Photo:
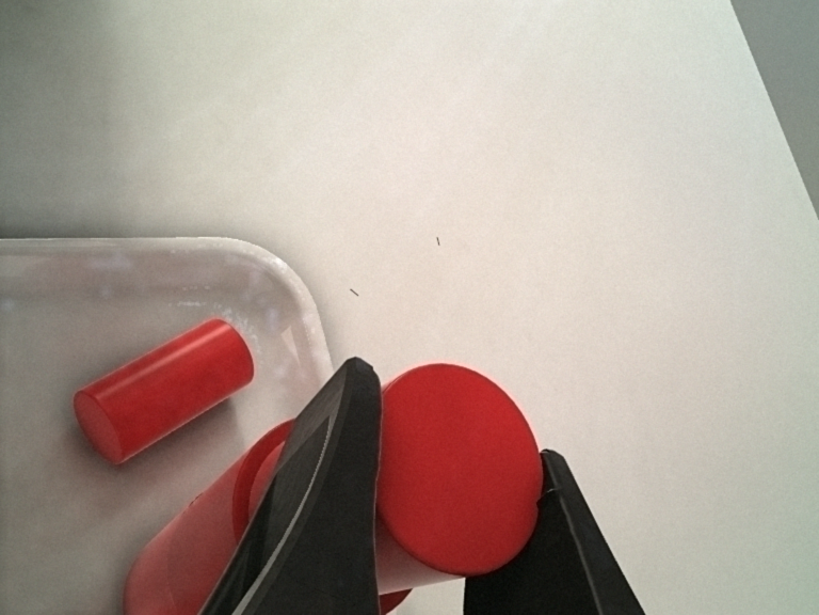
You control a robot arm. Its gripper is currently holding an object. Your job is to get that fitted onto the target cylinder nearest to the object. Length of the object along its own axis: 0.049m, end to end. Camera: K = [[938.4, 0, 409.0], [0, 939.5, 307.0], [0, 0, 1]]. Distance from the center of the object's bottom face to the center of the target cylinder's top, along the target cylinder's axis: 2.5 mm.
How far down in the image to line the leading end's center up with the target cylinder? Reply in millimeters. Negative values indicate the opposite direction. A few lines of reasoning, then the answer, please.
Leading end at [328, 514], target cylinder at [336, 514]
Gap along the axis ≈ 2.5 mm
Pushed straight on, it lands at [323, 517]
Its miss has a component of 4.9 px down in the image
Scale that way ≈ 4.73 px/mm
Offset = 4.9 / 4.73 = 1.0 mm
=> -1.0

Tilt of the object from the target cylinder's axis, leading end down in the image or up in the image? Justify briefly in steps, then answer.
Leading end at [328, 514]
30 mm back along its center line: [401, 486]
If it were straight, that would be at [395, 469]
The difference has a component of 15.3 px down in the image
At about 5.35 px/mm, that's 15.3 / 5.35 = 2.9 mm
Its back end leans asin(2.9 / 30) = 6° that way, so its leading end points up in the image
=> Up

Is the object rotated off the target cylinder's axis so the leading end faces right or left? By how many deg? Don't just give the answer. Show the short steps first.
Leading end at [328, 514]
30 mm back along its center line: [401, 486]
If it were straight, that would be at [395, 469]
The difference has a component of 6.5 px right
At about 5.02 px/mm, that's 6.5 / 5.02 = 1.3 mm
Its back end leans asin(1.3 / 30) = 2° that way, so its leading end points left
=> Left, 2°
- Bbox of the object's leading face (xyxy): [248, 430, 402, 603]
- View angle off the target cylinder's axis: 29°
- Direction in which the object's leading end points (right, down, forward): [-0.50, 0.34, 0.79]
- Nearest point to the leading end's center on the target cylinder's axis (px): [341, 511]
